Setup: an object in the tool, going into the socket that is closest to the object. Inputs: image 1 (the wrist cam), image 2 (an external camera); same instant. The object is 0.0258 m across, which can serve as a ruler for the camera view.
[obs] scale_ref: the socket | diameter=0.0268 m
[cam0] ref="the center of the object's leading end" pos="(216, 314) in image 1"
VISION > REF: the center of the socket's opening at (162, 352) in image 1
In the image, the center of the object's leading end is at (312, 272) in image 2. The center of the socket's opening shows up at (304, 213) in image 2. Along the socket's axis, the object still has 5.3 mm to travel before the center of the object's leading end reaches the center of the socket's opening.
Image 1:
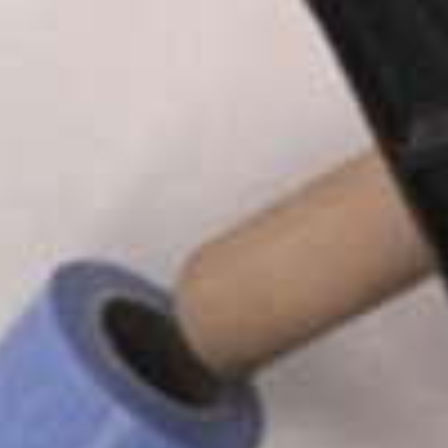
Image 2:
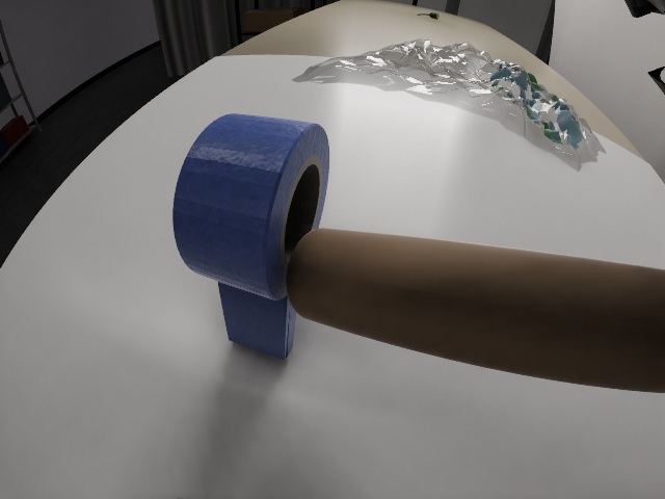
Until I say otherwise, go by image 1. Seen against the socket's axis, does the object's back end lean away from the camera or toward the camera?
toward

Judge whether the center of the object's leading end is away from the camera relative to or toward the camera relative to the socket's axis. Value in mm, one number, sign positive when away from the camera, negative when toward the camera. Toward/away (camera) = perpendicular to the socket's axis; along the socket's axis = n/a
16

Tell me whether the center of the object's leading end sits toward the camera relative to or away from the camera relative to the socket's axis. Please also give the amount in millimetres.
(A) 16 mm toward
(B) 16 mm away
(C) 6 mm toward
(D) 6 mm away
B

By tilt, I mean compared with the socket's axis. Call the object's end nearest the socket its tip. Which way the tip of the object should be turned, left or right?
It should be turned to the right.

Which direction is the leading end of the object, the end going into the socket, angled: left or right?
left
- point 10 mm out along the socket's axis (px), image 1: (199, 305)
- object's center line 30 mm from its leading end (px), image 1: (339, 245)
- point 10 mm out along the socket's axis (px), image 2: (340, 222)
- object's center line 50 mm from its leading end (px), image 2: (499, 308)
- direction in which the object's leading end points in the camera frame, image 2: [-0.82, -0.12, 0.56]
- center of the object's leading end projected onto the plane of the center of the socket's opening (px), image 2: (295, 267)
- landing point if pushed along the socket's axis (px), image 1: (198, 336)

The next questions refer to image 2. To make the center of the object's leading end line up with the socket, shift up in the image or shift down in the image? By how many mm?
up, 15 mm

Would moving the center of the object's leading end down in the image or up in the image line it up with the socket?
up
